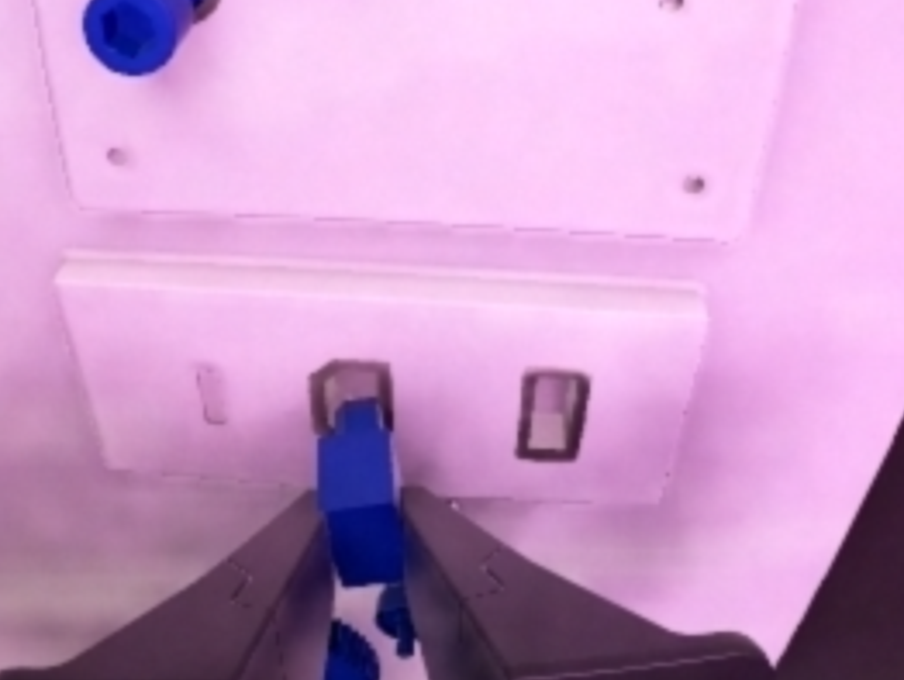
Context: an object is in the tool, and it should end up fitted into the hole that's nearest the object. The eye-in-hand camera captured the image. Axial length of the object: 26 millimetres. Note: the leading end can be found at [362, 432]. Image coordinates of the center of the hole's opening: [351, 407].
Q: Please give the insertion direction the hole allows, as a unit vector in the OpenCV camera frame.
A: [0.03, -0.63, 0.78]
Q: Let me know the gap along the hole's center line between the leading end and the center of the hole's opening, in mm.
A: 6.4 mm
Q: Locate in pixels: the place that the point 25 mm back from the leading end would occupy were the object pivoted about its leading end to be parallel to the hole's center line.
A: [345, 542]
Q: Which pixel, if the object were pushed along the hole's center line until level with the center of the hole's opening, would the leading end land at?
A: [366, 407]
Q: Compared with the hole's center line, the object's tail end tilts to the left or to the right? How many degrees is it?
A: Right, 8°
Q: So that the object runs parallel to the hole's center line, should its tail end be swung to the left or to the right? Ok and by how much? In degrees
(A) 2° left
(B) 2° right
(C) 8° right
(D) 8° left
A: D
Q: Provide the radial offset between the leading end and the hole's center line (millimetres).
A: 2.9 mm
